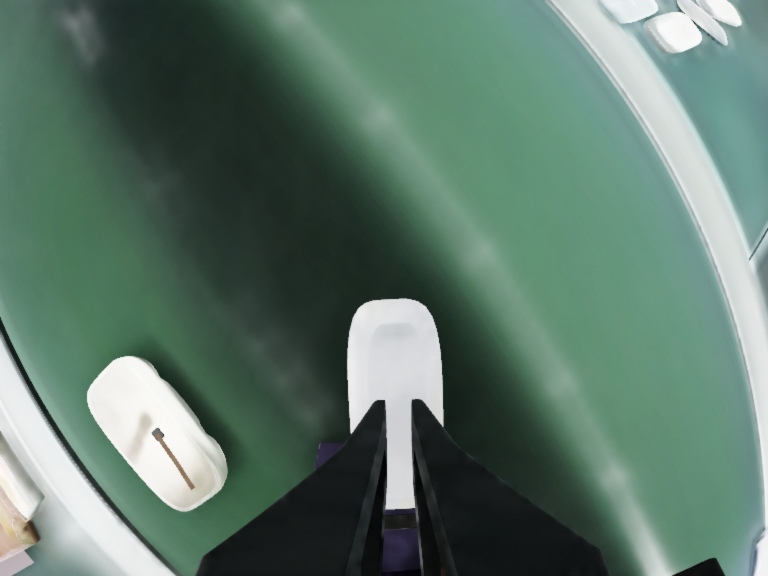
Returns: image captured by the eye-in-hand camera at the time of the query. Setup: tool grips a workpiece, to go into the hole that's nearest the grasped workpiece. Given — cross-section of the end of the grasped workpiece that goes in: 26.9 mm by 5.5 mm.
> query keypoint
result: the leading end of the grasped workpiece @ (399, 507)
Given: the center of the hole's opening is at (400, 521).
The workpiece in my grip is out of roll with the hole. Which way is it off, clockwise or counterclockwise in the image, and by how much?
Clockwise, by 5°.

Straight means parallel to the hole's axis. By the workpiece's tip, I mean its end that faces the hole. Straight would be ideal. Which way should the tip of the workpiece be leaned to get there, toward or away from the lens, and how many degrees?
Away from the lens, 4°

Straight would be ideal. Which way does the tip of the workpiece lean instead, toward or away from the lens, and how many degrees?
Toward the lens, 4°

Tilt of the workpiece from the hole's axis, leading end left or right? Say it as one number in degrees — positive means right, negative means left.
1

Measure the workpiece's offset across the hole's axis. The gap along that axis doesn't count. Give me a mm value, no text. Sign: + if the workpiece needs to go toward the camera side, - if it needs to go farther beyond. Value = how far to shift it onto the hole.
3.0

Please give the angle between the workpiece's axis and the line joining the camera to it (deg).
60 degrees

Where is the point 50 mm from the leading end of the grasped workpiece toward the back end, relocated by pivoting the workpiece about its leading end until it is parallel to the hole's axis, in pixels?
(396, 365)

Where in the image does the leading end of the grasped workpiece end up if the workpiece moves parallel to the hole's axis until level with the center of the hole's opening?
(399, 516)
